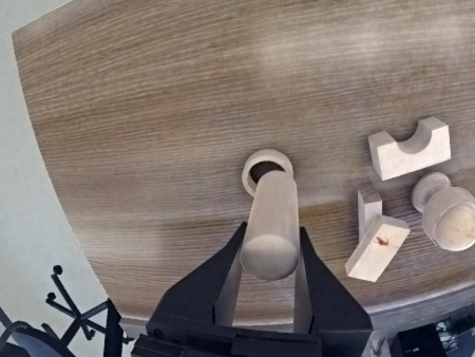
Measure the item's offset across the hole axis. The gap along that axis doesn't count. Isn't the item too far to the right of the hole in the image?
Yes
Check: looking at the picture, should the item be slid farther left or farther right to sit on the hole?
Farther left
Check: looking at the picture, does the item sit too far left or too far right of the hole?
Too far right
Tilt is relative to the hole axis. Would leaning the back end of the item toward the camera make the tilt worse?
Yes
